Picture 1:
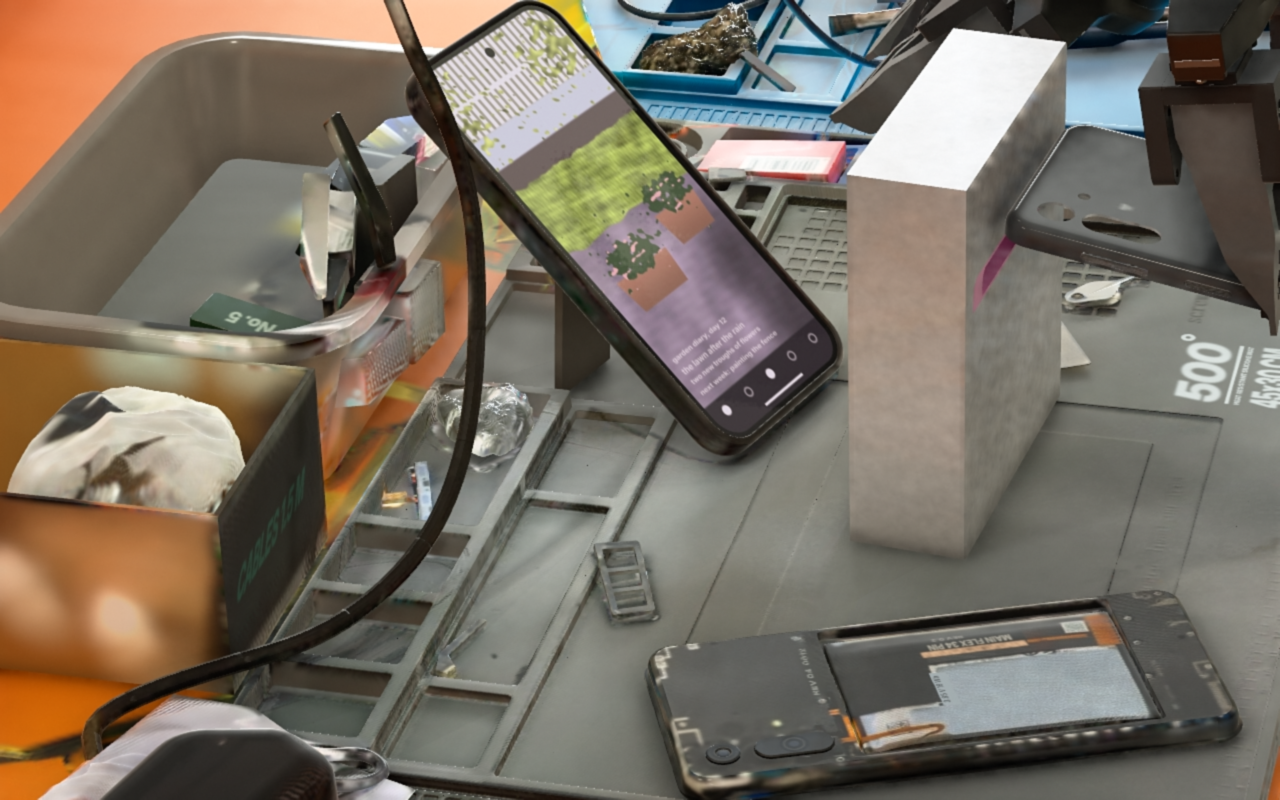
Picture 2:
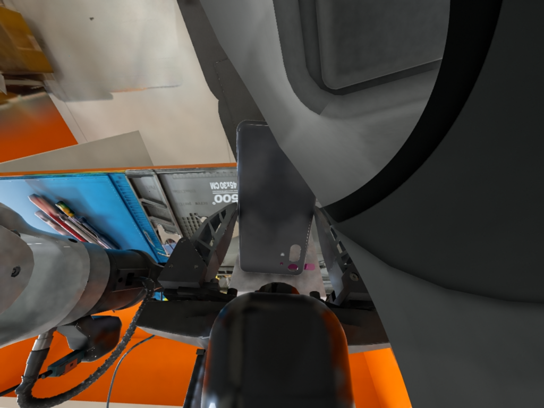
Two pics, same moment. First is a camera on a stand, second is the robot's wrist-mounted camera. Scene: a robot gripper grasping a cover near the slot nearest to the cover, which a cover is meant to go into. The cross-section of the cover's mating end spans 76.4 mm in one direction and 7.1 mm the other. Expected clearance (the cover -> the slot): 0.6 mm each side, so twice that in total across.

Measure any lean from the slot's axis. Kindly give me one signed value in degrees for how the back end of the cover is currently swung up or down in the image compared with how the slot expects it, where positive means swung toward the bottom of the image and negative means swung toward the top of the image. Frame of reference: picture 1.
+7°
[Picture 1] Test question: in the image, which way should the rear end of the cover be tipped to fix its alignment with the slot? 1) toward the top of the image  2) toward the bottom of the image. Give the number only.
1
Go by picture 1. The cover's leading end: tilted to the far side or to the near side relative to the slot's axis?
Near side
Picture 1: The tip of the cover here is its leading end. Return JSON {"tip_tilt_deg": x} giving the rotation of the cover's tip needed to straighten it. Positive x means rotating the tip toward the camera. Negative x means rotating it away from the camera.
{"tip_tilt_deg": -3}
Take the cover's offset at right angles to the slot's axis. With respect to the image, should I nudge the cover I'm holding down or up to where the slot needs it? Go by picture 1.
down
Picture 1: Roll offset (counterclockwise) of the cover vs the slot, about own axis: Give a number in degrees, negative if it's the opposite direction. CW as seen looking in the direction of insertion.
0
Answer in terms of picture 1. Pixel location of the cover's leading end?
[1033, 176]
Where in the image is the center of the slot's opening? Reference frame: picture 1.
[1018, 227]
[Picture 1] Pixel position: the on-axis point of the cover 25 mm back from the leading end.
[1110, 197]
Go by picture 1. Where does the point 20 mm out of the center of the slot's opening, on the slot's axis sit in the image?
[1081, 236]
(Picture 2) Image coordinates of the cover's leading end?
[271, 272]
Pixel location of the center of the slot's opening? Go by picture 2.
[277, 264]
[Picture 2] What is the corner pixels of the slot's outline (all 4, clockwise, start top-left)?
[247, 260], [307, 264], [308, 269], [246, 265]
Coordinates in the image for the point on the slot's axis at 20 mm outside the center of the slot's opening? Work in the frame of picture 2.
[278, 253]
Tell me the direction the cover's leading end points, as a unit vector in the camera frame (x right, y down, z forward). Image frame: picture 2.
[-0.06, 0.91, 0.41]
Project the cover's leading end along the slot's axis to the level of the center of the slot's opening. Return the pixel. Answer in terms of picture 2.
[271, 273]
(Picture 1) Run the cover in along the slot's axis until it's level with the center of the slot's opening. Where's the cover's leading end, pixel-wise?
[1025, 175]
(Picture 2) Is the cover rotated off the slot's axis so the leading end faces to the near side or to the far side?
Near side
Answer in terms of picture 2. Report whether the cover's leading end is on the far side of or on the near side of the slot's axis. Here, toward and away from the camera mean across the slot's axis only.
Near side
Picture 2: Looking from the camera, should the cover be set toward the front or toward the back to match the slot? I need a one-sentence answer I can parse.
It should be set toward the back.
